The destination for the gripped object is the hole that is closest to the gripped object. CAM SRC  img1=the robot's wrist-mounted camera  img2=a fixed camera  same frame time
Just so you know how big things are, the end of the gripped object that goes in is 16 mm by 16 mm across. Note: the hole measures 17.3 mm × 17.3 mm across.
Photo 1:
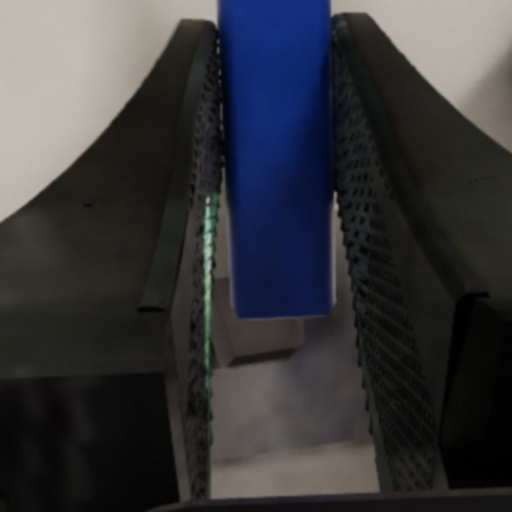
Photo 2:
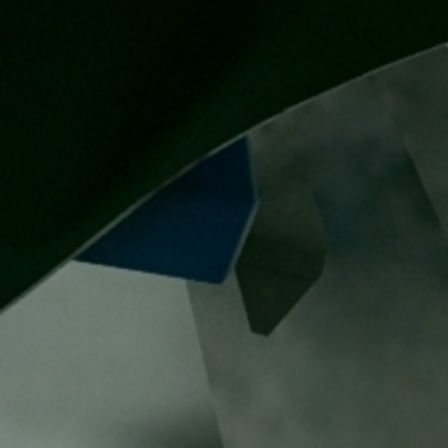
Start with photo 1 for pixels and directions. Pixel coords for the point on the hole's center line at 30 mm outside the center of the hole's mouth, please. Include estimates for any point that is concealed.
(210, 172)

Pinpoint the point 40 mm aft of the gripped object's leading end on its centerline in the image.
(273, 58)

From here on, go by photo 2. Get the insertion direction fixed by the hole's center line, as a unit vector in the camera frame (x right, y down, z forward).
[0.78, 0.10, 0.62]

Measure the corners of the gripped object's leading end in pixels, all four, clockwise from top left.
(254, 124), (265, 202), (229, 289), (222, 212)

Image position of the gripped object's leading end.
(241, 207)

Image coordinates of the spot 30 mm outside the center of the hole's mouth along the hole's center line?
(17, 185)

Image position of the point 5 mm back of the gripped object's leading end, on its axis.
(201, 199)

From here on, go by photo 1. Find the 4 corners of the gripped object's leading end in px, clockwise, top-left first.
(236, 270), (319, 266), (330, 323), (238, 327)

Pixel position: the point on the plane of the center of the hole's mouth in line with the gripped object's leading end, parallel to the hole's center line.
(284, 310)

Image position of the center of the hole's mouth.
(248, 315)

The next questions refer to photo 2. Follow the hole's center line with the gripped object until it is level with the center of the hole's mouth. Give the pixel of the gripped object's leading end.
(264, 214)

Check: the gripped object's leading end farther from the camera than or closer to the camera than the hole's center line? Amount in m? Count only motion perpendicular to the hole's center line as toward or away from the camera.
Farther, 0.0045 m

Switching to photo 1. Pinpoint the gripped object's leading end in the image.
(281, 295)

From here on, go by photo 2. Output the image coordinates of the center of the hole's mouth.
(276, 250)

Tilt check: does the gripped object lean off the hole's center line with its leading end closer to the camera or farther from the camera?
Closer

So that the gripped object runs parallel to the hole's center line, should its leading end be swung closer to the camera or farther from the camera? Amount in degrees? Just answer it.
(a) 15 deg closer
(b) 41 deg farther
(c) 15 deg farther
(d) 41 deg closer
c

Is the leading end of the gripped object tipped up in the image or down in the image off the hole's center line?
Up

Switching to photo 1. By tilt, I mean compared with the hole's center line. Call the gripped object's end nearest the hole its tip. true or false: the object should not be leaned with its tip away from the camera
false

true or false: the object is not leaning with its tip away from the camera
true
